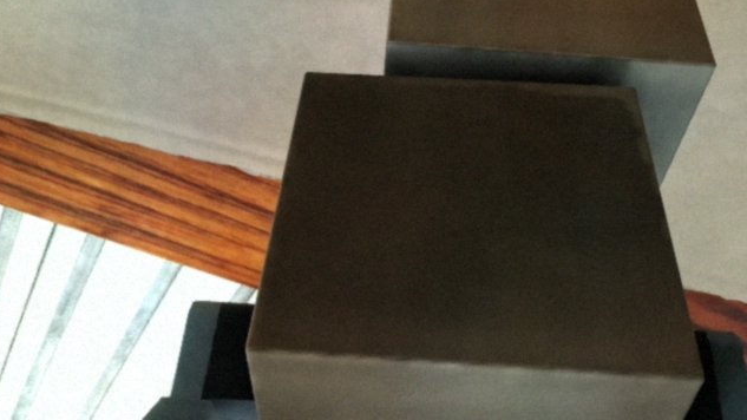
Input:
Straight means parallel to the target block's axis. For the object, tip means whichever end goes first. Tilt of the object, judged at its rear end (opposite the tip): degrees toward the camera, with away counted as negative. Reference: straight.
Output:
4°

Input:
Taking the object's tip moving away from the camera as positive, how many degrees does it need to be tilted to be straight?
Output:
-4°

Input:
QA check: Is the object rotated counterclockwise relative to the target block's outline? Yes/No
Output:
Yes

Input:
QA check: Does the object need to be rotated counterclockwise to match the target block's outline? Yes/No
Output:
No

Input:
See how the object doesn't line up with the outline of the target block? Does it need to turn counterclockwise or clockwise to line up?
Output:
clockwise

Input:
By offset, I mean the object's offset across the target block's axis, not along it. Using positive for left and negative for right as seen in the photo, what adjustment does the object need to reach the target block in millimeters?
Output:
-13.2 mm

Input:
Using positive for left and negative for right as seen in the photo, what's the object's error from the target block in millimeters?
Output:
+13.2 mm

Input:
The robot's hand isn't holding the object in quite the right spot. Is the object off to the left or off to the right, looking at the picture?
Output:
It's off to the left.

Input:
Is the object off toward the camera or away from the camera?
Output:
away from the camera

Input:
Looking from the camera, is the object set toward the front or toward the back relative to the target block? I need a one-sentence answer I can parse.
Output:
It is set toward the back.
